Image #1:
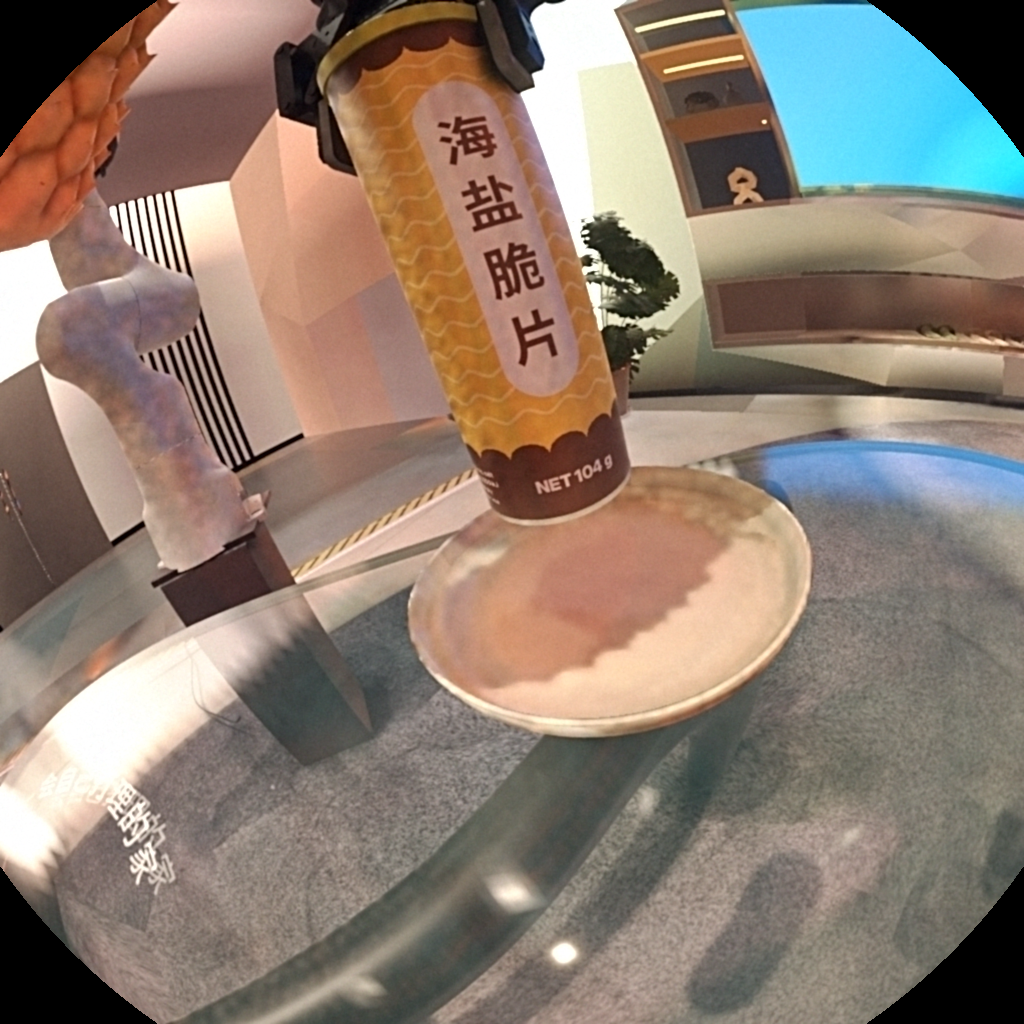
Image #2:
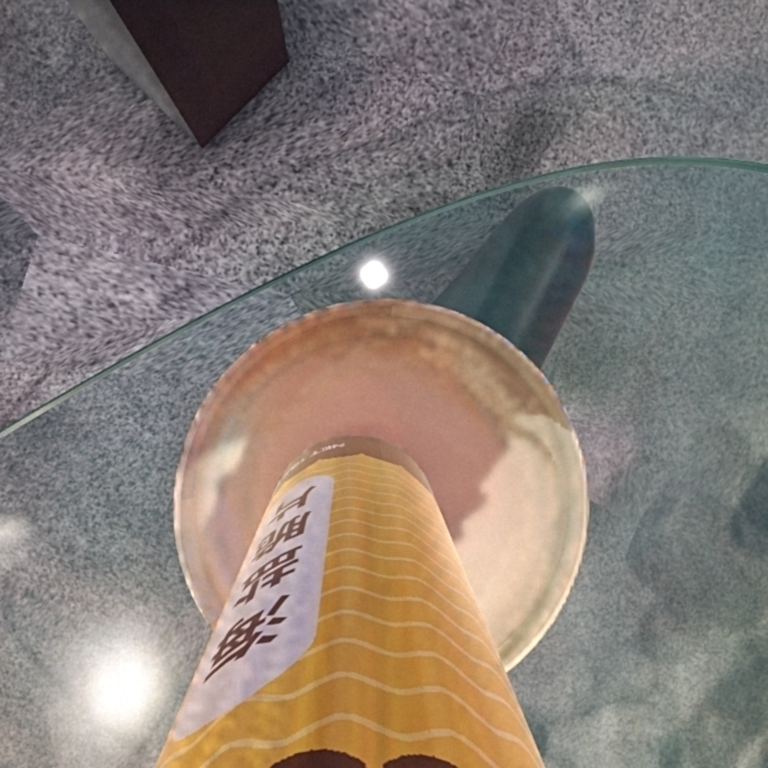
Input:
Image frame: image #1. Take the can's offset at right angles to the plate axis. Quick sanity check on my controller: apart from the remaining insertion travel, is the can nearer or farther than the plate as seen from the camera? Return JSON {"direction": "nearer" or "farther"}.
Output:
{"direction": "farther"}
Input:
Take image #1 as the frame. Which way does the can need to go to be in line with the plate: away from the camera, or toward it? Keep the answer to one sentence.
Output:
It needs to go toward the camera.
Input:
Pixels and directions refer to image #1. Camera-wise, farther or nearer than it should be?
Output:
Farther
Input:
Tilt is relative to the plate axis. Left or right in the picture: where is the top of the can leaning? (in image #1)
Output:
Left
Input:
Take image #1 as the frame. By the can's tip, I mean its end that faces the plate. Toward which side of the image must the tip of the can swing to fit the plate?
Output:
Left
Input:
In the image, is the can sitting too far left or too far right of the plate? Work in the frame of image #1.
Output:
Left
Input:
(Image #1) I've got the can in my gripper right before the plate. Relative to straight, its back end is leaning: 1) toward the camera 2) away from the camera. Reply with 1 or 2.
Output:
1
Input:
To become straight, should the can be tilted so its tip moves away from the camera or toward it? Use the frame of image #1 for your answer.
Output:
It should be tilted so its tip moves toward the camera.
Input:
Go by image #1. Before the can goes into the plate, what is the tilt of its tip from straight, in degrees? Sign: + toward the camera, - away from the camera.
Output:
-7.3°
